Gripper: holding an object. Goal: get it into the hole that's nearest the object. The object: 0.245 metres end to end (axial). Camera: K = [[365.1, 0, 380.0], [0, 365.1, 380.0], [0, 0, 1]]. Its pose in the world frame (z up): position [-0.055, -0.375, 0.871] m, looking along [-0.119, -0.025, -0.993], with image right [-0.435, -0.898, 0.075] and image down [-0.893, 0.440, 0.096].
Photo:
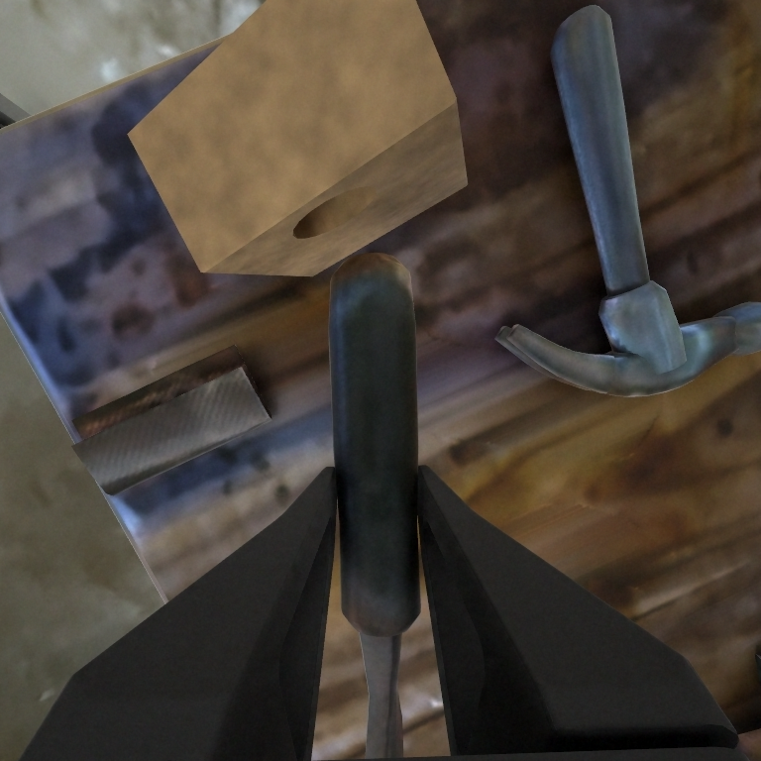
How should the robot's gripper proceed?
Tilt the object's tail end 22° right and 17° farther from the camera, pivoting on its leading end. Shift the object 3.4 mm left and 4.7 mm closer to the camera. Then push it straight in.

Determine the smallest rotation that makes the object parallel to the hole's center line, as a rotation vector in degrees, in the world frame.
[0, -14, 24]

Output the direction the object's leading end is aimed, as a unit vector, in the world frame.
[0.88, -0.41, -0.23]

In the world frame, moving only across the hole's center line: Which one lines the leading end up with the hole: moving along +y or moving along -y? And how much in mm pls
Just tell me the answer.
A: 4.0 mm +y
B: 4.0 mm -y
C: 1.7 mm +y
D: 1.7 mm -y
A

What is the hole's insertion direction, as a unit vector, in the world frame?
[1.00, 0.00, 0.00]
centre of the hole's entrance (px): x=334, y=214
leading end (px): x=369, y=264
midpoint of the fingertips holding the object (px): x=376, y=481
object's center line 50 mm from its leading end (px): x=374, y=415
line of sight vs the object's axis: 65°
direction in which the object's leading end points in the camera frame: [-0.03, -0.99, 0.13]
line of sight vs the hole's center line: 72°
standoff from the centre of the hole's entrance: 17.7 mm
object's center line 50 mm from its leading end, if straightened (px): x=432, y=398
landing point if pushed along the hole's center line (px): x=345, y=213
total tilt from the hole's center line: 28°
